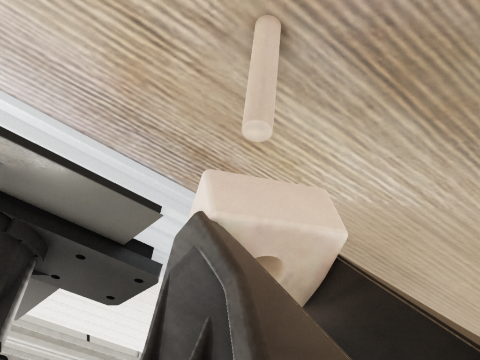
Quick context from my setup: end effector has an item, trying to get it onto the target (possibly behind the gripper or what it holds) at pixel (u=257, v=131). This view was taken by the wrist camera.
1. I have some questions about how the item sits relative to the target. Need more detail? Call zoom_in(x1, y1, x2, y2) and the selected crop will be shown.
zoom_in(110, 50, 380, 320)
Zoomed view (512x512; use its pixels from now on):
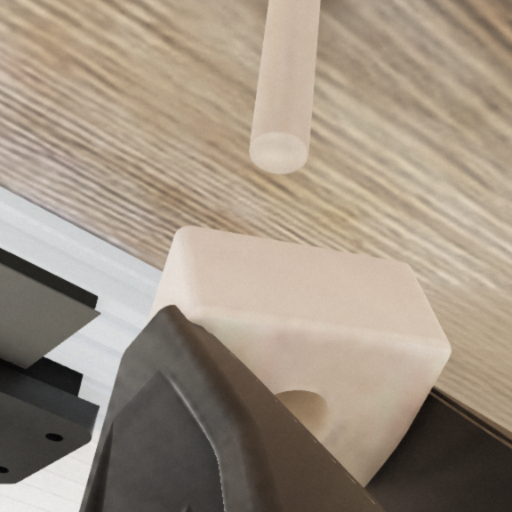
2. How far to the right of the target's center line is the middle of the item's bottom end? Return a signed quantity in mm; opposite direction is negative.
1
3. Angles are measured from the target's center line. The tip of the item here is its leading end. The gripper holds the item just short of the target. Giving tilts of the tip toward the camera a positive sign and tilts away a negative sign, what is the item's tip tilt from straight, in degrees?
-17°
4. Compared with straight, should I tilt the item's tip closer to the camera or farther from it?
Closer to the camera.
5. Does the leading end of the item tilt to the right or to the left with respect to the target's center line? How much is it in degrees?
Left, 14°
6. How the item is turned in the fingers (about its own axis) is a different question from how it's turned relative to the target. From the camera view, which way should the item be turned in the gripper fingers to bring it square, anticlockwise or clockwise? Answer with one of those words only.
clockwise
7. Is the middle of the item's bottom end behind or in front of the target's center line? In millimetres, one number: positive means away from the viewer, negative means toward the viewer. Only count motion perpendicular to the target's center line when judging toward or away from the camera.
1
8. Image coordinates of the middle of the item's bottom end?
[263, 335]
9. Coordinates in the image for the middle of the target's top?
[278, 155]
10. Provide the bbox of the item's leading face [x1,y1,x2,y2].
[118, 221, 414, 426]
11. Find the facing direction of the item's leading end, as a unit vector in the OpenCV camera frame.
[-0.16, -0.58, 0.80]
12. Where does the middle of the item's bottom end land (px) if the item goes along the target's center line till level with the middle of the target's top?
[282, 158]
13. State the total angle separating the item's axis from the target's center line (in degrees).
22°
